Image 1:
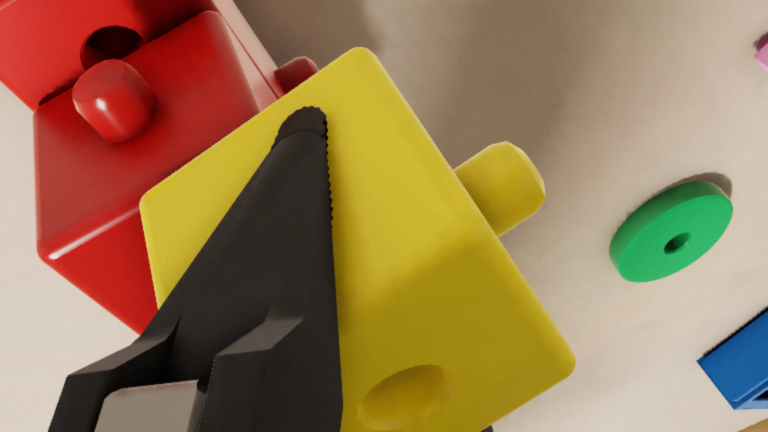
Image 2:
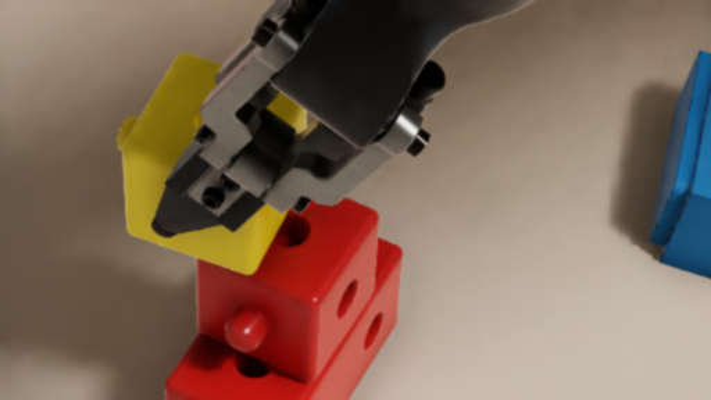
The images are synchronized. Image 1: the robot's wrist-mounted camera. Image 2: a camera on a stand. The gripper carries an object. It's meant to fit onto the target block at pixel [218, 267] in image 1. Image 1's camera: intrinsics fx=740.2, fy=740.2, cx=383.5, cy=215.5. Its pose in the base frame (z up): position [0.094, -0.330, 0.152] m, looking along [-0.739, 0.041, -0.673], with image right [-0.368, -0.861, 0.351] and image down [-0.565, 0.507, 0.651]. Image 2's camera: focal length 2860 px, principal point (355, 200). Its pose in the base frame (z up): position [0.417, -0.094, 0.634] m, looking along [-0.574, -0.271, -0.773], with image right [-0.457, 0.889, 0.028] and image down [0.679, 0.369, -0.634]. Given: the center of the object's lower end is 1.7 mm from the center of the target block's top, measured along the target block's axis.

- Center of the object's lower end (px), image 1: (315, 193)
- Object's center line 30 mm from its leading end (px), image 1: (390, 362)
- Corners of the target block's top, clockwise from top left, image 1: (37, 264), (258, 132), (362, 268), (185, 372)
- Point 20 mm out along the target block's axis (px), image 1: (249, 376)
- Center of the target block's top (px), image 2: (288, 227)
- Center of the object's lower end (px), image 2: (216, 207)
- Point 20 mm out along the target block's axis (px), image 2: (289, 176)
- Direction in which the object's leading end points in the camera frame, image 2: [-0.03, 0.62, 0.78]
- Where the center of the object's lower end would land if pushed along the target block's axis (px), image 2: (216, 212)
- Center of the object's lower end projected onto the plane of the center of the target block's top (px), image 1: (312, 186)

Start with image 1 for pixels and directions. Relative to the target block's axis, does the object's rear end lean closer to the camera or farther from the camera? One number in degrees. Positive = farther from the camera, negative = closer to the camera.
-1

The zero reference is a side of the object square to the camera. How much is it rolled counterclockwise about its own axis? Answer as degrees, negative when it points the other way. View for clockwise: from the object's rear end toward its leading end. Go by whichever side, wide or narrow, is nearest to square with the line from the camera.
14

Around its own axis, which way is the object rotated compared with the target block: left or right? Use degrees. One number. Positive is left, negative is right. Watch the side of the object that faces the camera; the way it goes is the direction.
5

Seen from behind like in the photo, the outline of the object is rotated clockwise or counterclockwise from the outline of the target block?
counterclockwise

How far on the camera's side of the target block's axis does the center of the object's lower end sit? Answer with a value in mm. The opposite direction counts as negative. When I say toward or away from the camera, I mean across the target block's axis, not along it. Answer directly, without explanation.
8.9

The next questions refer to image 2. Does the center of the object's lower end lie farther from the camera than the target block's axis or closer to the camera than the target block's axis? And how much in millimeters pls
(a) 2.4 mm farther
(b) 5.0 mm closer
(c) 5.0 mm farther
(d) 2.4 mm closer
c

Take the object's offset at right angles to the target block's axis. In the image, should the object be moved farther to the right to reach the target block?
Yes
